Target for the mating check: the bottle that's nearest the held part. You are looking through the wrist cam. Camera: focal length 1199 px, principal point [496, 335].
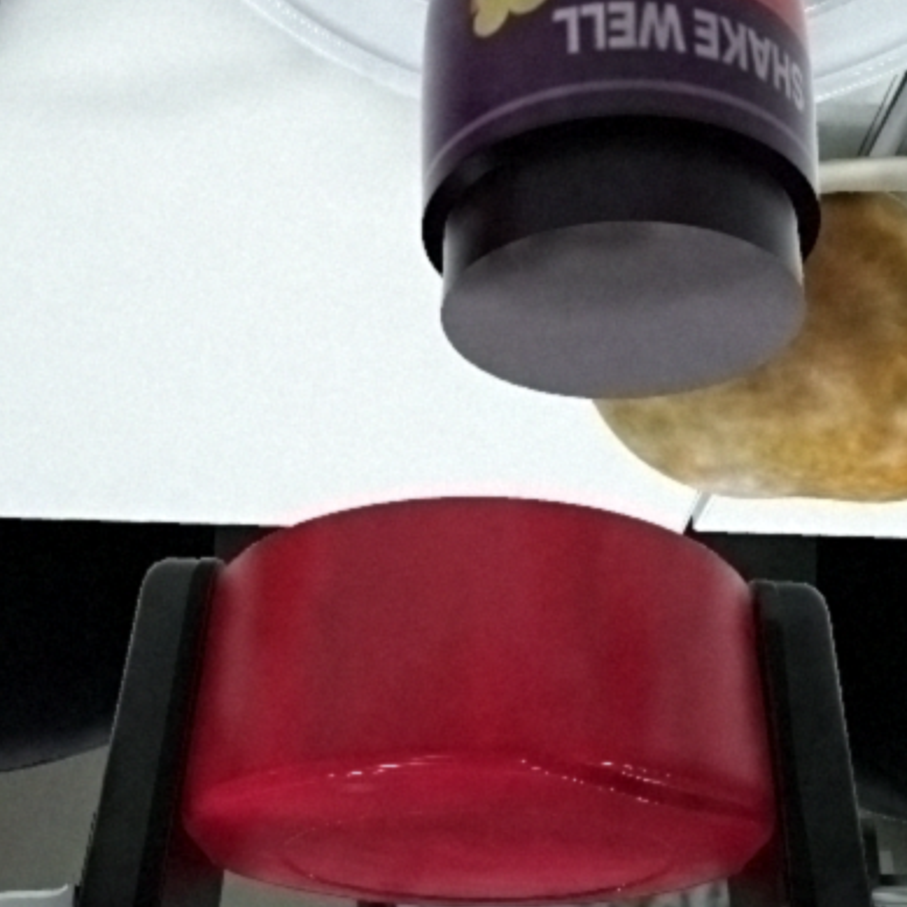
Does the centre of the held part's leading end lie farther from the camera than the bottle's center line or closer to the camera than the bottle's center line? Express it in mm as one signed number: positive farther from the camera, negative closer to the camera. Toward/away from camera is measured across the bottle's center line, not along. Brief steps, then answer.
Leading end at [482, 620], bottle at [621, 322]
Gap along the axis ≈ 38.3 mm
Pushed straight on, it lands at [491, 269]
Its miss has a component of 54.5 px closer to the camera
Scale that way ≈ 4.48 px/mm
Offset = 54.5 / 4.48 = 12.2 mm
Answer: -12.2

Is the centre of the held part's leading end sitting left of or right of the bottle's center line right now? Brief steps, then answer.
Leading end at [482, 620], bottle at [621, 322]
Gap along the axis ≈ 38.3 mm
Pushed straight on, it lands at [491, 269]
Its miss has a component of 129.4 px left
Scale that way ≈ 8.91 px/mm
Offset = 129.4 / 8.91 = 14.5 mm
Answer: Left

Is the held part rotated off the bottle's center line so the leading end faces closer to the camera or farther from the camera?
Farther

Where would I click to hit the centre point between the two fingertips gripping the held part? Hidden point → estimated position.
[484, 586]

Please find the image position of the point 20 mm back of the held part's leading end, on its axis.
[478, 848]
